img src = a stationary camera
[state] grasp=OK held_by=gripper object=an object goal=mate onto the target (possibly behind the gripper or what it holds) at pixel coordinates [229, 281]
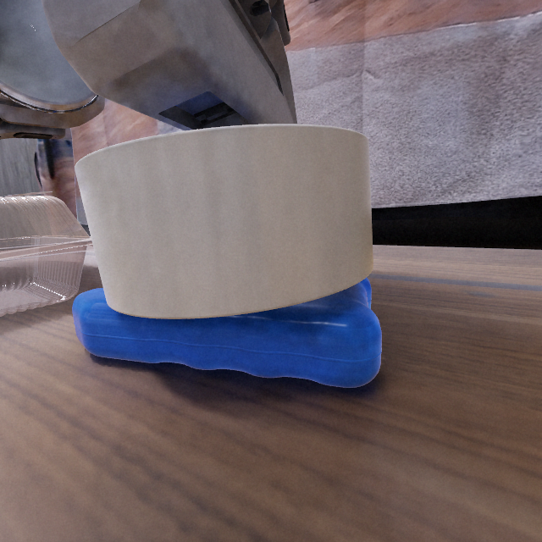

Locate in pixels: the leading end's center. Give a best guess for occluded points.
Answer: (244, 272)
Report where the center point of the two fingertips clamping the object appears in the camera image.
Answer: (265, 218)
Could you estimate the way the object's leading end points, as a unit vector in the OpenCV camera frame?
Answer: [0.11, 0.97, 0.21]
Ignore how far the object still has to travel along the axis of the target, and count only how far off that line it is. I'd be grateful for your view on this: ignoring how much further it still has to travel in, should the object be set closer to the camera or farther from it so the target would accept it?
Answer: farther
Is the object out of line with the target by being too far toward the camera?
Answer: Yes
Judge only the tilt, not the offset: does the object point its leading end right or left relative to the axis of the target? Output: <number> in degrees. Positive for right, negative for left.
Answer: 4.5
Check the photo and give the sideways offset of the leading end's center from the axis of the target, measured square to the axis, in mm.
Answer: 9.5
